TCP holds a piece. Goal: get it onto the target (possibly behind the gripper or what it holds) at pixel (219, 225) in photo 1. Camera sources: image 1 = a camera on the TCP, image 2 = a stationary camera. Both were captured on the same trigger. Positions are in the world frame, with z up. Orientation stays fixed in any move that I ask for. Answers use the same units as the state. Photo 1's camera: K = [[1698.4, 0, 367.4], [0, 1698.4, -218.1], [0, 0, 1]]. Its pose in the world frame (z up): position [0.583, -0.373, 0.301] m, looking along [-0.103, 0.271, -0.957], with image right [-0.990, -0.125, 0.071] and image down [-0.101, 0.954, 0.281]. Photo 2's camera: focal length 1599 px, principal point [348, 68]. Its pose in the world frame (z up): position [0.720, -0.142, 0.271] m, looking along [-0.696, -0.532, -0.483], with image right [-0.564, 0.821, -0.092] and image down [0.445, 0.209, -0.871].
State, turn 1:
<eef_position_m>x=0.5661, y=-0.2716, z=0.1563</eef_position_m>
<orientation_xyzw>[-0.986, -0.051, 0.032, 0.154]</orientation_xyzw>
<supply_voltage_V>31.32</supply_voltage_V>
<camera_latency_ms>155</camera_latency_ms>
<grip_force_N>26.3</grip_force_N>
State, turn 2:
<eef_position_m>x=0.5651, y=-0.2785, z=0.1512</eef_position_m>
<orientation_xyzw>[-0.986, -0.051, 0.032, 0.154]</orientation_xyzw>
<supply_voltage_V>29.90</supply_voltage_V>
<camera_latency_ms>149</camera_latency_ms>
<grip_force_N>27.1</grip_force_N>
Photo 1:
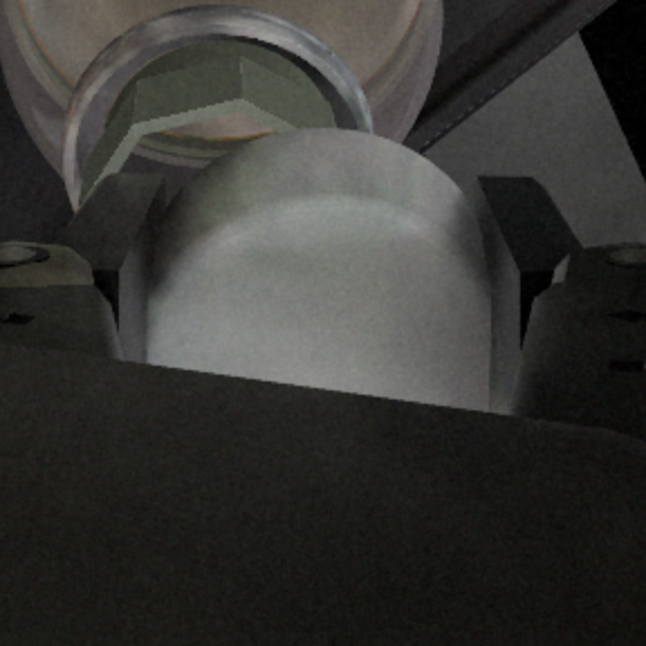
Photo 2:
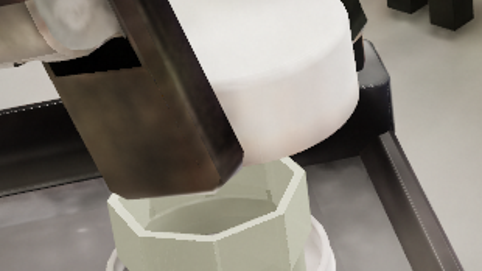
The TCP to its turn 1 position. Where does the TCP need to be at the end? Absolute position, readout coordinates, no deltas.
x=0.5661, y=-0.2716, z=0.1563

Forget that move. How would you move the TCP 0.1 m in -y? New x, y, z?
x=0.5651, y=-0.3785, z=0.1512

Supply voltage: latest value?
29.90 V
